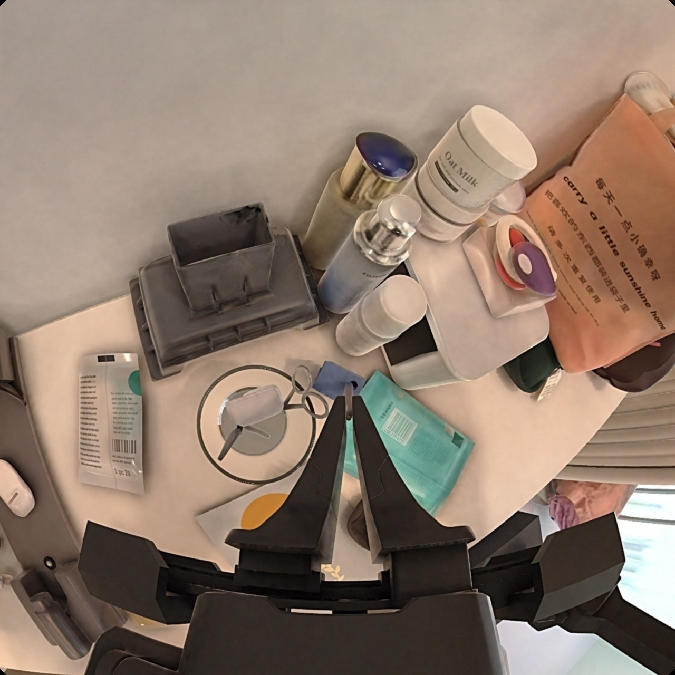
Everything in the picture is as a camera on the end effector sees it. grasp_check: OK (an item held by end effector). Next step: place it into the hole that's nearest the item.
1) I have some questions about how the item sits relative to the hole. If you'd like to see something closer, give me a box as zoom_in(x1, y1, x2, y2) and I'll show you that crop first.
zoom_in(310, 330, 410, 430)
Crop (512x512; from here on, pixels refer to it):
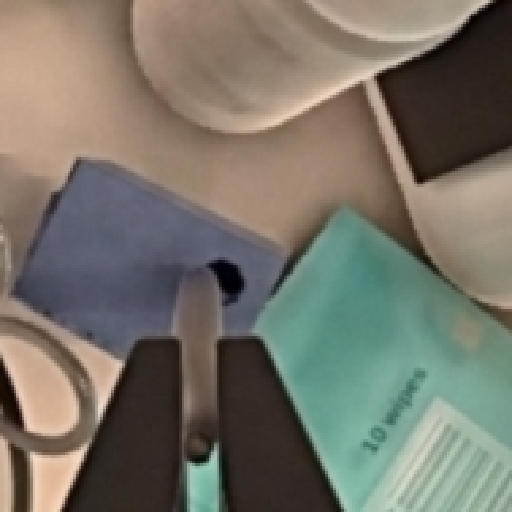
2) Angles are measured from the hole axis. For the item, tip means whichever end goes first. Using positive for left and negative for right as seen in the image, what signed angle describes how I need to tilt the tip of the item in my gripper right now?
-4°
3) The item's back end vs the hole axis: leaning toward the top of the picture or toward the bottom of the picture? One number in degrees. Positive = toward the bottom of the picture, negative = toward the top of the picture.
4
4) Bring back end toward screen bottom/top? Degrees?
Toward screen top, 4°
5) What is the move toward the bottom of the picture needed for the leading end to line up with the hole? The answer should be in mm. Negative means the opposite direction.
0.1
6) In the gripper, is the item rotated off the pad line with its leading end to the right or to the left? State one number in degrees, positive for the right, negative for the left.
0
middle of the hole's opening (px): (221, 283)
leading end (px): (199, 283)
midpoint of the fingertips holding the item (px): (194, 366)
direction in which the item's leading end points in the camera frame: [0.03, 0.01, 1.00]
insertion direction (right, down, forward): [0.11, 0.09, 0.99]
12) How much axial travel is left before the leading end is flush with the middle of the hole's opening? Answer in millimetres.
Hard to tell from nearly end-on: probably 0 to 21 mm. A side view would help.
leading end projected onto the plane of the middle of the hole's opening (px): (200, 282)
